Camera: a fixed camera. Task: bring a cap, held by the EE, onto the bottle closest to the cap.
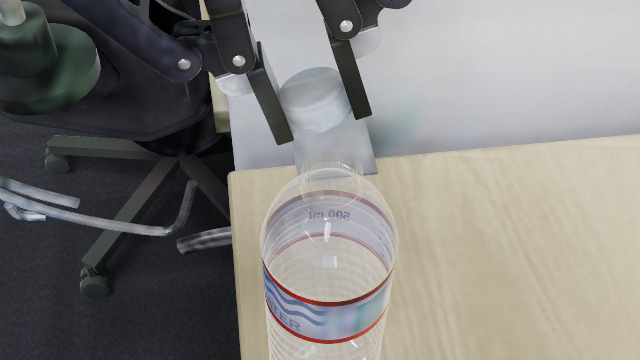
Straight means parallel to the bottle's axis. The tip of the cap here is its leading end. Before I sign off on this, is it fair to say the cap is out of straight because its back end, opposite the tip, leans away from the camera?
Yes
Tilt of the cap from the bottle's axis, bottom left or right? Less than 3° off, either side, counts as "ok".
Right
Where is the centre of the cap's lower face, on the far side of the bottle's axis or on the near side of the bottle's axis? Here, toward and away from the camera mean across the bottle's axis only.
Far side
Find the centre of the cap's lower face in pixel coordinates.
[318, 110]
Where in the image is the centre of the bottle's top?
[332, 170]
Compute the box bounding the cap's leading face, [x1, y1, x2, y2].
[284, 87, 353, 135]
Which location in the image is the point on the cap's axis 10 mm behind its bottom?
[311, 91]
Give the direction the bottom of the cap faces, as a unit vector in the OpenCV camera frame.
[0.29, 0.70, 0.65]
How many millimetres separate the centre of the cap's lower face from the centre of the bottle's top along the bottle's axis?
21 mm
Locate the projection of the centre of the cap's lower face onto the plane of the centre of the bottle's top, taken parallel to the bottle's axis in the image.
[318, 146]
